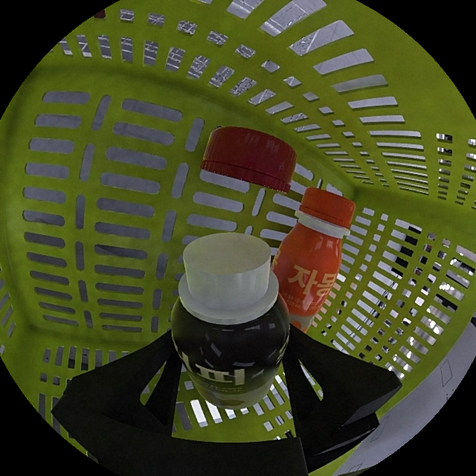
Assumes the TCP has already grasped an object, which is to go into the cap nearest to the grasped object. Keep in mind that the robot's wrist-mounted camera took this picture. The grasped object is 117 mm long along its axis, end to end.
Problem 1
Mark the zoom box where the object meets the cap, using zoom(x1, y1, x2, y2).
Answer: zoom(70, 130, 360, 420)
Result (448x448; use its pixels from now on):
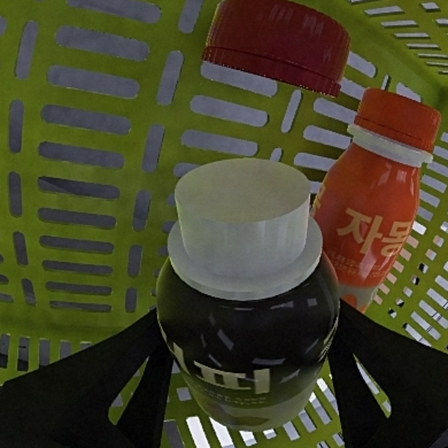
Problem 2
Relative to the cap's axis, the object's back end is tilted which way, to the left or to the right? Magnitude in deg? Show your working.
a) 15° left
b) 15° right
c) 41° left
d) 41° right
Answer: Leading end at (242, 183)
50 mm back along its center line: (248, 309)
If it were straight, that would be at (207, 315)
The difference has a component of 38.5 px to the right
At about 2.91 px/mm, that's 38.5 / 2.91 = 13.2 mm
Its back end leans asin(13.2 / 50) = 15° that way, so its leading end points to the left
=> b
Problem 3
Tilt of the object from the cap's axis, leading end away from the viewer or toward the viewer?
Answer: Toward
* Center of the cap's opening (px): (269, 77)
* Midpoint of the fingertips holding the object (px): (248, 310)
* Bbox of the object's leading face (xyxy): [174, 158, 310, 222]
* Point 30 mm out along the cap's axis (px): (242, 175)
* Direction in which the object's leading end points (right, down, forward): [-0.01, -0.92, -0.40]
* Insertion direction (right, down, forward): [0.26, -0.92, -0.29]
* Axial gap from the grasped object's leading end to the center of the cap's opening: 26.9 mm
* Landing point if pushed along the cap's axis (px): (271, 77)
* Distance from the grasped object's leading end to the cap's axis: 14.4 mm
